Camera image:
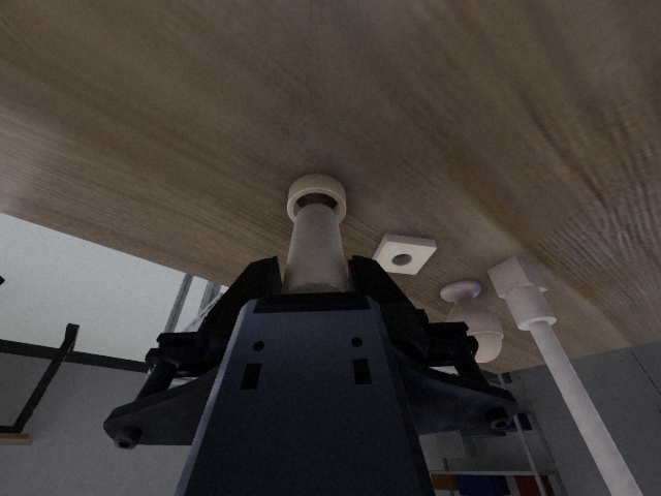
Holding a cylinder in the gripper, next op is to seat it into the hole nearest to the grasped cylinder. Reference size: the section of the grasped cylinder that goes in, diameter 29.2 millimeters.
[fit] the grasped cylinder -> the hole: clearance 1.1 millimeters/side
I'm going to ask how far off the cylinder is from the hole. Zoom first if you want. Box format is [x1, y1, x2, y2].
[190, 160, 390, 360]
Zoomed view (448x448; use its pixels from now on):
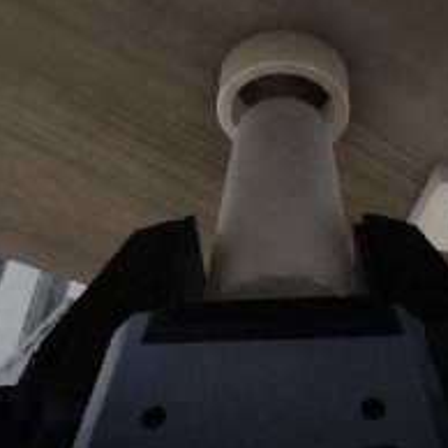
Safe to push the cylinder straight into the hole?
No. Swing the cylinder's back end 24.2 degrees away from the camera, pivoting on its leading end. Move the cylinder 3 mm towards the camera. Then slide it straight in.
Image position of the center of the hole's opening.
[283, 115]
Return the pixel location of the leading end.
[283, 142]
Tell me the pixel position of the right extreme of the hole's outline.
[336, 117]
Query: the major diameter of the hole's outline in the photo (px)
106 px
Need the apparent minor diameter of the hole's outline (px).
77 px
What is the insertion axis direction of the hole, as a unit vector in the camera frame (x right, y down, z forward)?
[-0.01, -0.78, 0.62]
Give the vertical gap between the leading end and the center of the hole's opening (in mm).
9 mm
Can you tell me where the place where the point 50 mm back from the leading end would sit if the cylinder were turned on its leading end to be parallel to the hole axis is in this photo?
[278, 287]
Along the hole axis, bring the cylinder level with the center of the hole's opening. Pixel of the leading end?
[283, 121]
